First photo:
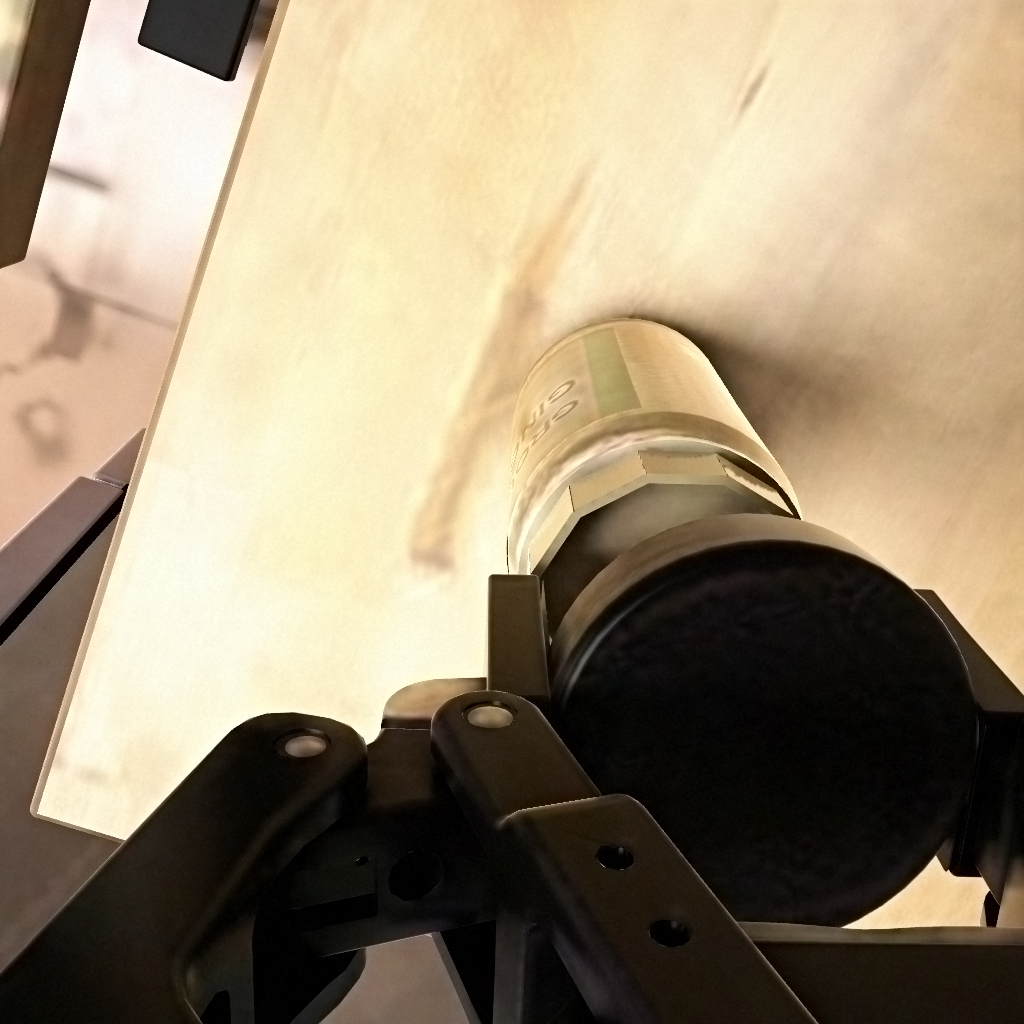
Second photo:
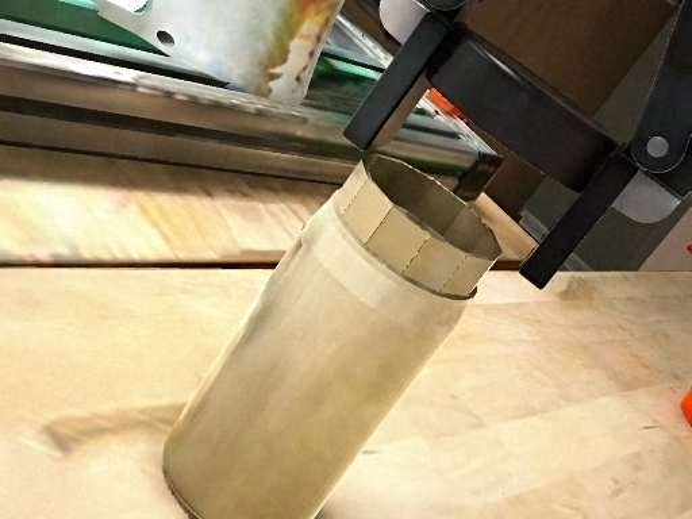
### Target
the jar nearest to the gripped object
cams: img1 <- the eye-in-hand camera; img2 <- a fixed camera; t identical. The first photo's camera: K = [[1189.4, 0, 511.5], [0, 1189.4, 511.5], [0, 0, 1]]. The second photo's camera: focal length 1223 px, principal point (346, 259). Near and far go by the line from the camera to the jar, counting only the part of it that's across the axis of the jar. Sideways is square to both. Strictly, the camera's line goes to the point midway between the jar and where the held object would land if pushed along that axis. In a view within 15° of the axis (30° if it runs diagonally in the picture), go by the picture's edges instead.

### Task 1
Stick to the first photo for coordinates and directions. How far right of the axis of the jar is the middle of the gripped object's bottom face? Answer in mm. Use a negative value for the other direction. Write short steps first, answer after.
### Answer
Leading end at (735, 705), jar at (674, 614)
Gap along the axis ≈ 25.4 mm
Pushed straight on, it lands at (702, 617)
Its miss has a component of 24.6 px right
Scale that way ≈ 7.06 px/mm
Offset = 24.6 / 7.06 = 3.5 mm
Final answer: 3.5
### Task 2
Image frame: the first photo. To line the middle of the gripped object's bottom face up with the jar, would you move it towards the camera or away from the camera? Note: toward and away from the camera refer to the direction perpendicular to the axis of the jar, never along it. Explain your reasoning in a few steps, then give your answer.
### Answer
The first photo: leading end at (735, 705), jar at (674, 614)
The second photo: leading end at (503, 135), jar at (432, 205)
Let g be the gap along the axis, d the offset away from the first photo's camera, and s the offset to the right in the first photo
s ≈ 3.5 mm
In the first photo it looks 12.7 mm out along the axis: 0.44 g + 0.9 d - 0.02 s = 12.7
In the second photo it looks 24.1 mm out along the axis: 0.96 g - 0.27 d + 0.08 s = 24.1
Solving: g = 25.3 mm, d = 1.8 mm
Final answer: towards
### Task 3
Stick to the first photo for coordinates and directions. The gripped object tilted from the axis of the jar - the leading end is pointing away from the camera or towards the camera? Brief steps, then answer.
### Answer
Leading end at (735, 705)
10 mm back along its center line: (753, 737)
If it were straight, that would be at (752, 747)
The difference has a component of 8.8 px towards the camera
At about 7.58 px/mm, that's 8.8 / 7.58 = 1.2 mm
Its rear end leans asin(1.2 / 10) = 7° that way, so its leading end points away from the camera
Final answer: away
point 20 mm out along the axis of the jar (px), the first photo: (697, 680)
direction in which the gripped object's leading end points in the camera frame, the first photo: [-0.02, -0.21, 0.98]
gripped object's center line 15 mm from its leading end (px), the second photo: (541, 85)
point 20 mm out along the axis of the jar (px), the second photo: (478, 142)
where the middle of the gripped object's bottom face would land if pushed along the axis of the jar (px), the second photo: (444, 215)
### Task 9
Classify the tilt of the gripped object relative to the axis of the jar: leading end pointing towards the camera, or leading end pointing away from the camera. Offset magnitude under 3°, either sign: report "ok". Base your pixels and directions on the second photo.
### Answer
towards
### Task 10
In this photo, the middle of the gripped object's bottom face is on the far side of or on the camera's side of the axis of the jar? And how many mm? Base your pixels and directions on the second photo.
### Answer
camera's side, 0.8 mm
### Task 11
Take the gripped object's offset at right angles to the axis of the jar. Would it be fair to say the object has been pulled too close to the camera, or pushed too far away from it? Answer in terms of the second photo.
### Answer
pulled
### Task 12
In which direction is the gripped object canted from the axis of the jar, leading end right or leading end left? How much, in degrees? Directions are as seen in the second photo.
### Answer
left, 1°
